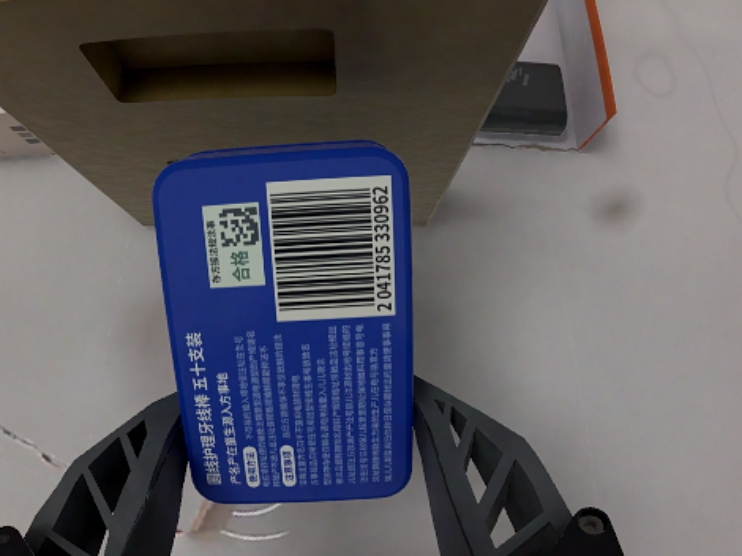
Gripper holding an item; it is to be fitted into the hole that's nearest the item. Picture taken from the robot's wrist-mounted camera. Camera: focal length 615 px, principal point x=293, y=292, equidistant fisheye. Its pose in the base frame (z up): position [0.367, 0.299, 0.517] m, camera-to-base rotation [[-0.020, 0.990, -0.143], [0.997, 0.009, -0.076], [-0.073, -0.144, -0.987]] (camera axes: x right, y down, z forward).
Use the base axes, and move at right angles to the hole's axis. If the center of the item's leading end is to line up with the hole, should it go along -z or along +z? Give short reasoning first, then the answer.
Move right ≈ -16.5 mm, along [0.00, 0.99, -0.17]
Move to the far side ≈ -4.6 mm, along [0.00, -0.17, -0.99]
z: -16.5 × -0.17 + -4.6 × -0.99 = 7.4 mm
Final answer: +z

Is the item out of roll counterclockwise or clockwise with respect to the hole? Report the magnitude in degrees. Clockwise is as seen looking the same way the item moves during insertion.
clockwise, 1°

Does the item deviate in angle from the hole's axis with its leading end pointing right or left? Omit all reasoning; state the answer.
left

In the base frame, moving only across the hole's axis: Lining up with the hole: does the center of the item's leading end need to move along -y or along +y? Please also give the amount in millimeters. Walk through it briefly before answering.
Move right ≈ -16.5 mm, along [0.00, 0.99, -0.17]
Move to the far side ≈ -4.6 mm, along [0.00, -0.17, -0.99]
y: -16.5 × 0.99 + -4.6 × -0.17 = -15.6 mm
Final answer: -y, 15.6 mm

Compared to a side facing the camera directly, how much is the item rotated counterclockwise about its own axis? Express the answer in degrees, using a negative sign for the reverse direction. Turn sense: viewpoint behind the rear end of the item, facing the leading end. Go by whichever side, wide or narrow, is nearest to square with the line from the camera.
4

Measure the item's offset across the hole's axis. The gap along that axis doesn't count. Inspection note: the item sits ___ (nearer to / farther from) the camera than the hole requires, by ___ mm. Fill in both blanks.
Farther from, 4.6 mm

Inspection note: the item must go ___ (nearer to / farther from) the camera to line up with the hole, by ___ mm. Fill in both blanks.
Nearer to, 4.6 mm

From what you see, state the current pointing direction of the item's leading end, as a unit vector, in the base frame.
[-0.91, -0.06, 0.42]

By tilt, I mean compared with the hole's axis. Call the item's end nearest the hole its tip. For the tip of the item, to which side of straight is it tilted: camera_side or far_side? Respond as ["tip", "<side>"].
["tip", "camera_side"]

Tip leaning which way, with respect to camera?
Toward the camera.

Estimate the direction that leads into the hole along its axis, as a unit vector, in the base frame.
[-1.00, 0.00, 0.00]

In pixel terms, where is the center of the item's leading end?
x=280, y=146

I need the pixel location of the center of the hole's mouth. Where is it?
x=213, y=68

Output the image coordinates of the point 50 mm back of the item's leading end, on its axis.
x=294, y=348

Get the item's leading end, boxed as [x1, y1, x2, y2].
[160, 138, 394, 160]

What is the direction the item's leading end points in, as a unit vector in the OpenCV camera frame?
[-0.07, -0.96, -0.28]

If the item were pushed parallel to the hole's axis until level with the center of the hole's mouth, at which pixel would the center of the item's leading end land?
x=282, y=80
